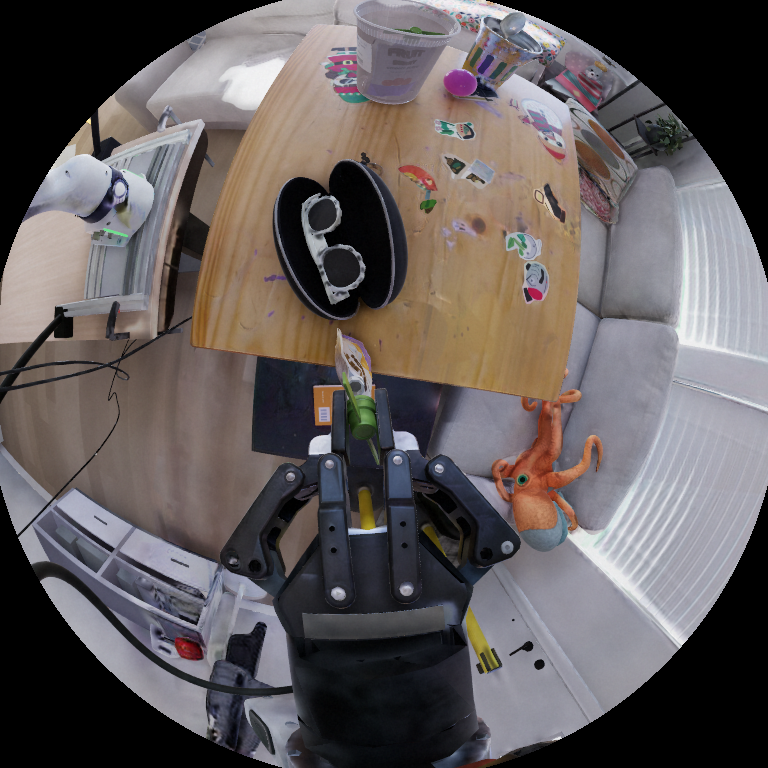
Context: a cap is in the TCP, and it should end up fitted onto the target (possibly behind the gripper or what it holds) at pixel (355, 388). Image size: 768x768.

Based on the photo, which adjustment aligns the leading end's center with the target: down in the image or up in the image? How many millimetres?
4.6 mm up
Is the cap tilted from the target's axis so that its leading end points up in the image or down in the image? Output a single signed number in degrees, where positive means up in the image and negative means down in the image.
25
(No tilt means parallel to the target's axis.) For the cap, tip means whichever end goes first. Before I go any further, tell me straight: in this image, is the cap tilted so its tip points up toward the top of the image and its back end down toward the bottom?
Yes
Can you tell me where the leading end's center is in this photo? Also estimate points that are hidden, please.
(360, 406)
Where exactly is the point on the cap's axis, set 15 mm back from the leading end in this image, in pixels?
(363, 425)
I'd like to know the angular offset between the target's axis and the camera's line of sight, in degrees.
13
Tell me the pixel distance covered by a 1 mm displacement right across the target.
1.5
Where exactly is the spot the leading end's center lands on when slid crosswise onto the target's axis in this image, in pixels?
(357, 399)
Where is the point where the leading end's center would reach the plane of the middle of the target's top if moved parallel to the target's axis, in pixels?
(357, 395)
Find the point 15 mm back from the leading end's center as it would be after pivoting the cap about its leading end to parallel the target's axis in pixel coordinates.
(362, 415)
